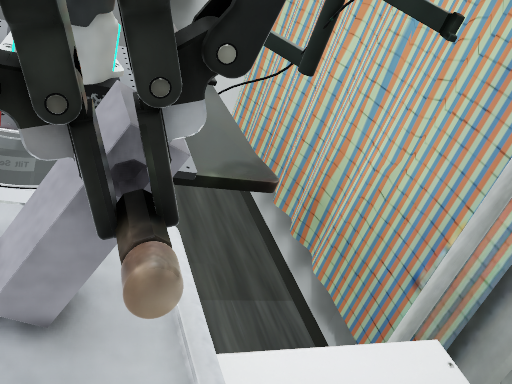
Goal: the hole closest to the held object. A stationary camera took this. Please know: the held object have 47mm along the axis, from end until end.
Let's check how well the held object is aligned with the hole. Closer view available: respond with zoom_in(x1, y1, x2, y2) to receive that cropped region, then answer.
zoom_in(0, 50, 260, 310)
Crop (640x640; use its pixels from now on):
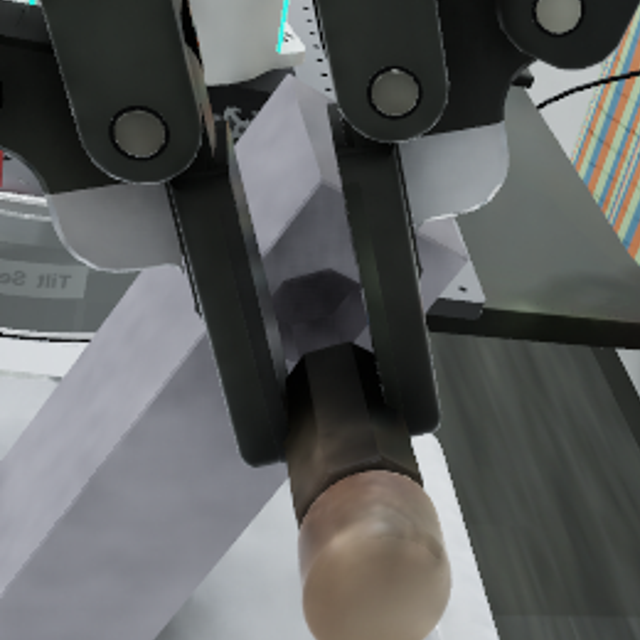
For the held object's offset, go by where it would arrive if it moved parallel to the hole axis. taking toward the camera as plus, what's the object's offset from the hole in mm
+2 mm
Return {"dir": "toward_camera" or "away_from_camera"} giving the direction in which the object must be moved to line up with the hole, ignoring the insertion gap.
{"dir": "away_from_camera"}
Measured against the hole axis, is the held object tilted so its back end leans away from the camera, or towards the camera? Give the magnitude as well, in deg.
towards, 11°
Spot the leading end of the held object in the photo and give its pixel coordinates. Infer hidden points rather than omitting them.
(334, 389)
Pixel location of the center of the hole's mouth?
(315, 318)
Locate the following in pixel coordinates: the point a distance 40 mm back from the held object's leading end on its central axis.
(379, 562)
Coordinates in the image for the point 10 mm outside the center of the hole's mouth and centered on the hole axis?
(326, 359)
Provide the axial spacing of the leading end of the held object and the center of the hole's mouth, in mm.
19 mm
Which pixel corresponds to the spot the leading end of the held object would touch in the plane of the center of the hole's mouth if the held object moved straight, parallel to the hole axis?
(312, 305)
